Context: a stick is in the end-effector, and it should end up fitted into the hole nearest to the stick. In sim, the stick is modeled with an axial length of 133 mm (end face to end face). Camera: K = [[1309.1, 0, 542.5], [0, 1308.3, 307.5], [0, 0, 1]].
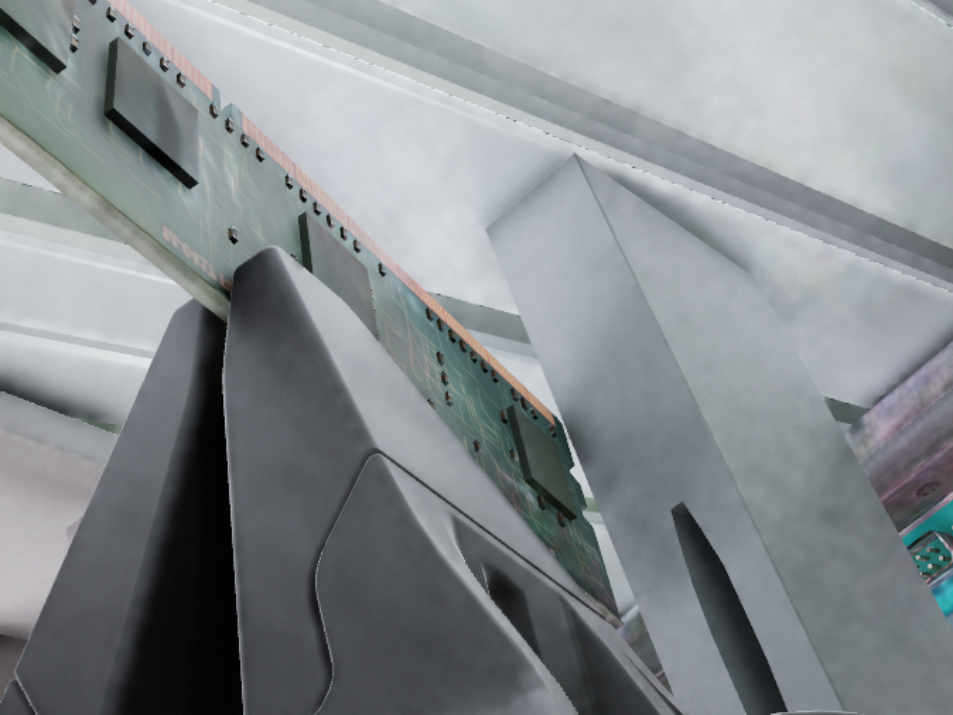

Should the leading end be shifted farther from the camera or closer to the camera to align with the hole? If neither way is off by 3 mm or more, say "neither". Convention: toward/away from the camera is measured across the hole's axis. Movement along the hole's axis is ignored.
Closer
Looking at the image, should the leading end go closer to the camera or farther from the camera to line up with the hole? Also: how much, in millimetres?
20.6 mm closer
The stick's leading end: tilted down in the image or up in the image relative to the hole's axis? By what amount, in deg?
15° down
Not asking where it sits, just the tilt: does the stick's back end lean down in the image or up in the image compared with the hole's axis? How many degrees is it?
15° up
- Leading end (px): (585, 519)
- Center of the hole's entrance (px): (731, 631)
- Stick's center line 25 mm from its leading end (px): (463, 410)
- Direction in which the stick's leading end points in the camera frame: [0.53, 0.56, 0.64]
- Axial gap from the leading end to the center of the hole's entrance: 3.4 mm
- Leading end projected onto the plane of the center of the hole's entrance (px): (602, 525)
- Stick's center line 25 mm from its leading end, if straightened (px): (443, 469)
